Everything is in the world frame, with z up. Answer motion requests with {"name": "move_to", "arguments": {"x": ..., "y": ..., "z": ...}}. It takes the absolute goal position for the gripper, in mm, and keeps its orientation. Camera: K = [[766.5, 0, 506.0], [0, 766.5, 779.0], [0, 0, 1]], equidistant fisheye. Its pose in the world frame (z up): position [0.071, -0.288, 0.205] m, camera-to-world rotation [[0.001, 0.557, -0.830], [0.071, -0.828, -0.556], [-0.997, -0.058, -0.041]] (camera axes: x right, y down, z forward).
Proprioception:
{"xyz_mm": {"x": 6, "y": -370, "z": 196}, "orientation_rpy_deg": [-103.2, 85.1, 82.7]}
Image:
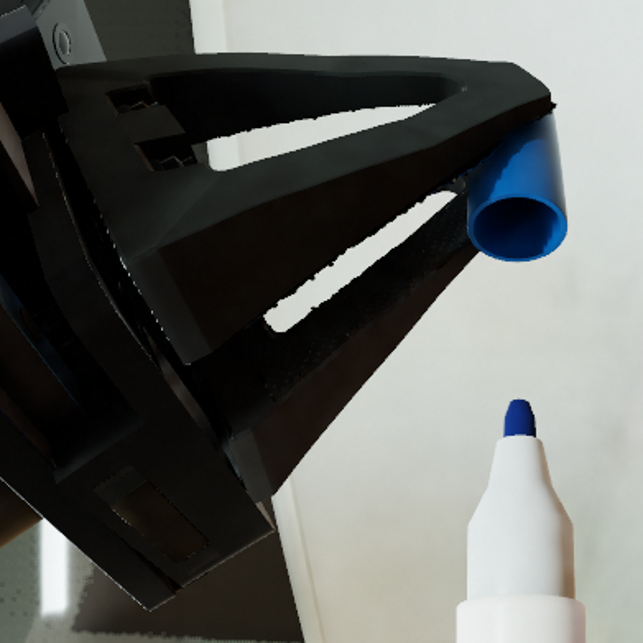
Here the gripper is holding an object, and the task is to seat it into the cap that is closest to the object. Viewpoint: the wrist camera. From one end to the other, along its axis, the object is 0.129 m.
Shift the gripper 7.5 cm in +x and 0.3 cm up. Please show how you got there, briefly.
Now at {"x": 6, "y": -370, "z": 196}
Move by {"x": 75, "y": 0, "z": 3}
x: 6 + 75 = 81
y: -370 + 0 = -370
z: 196 + 3 = 199
Final answer: {"name": "move_to", "arguments": {"x": 81, "y": -370, "z": 199}}

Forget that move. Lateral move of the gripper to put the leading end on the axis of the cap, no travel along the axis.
{"name": "move_to", "arguments": {"x": 5, "y": -371, "z": 196}}
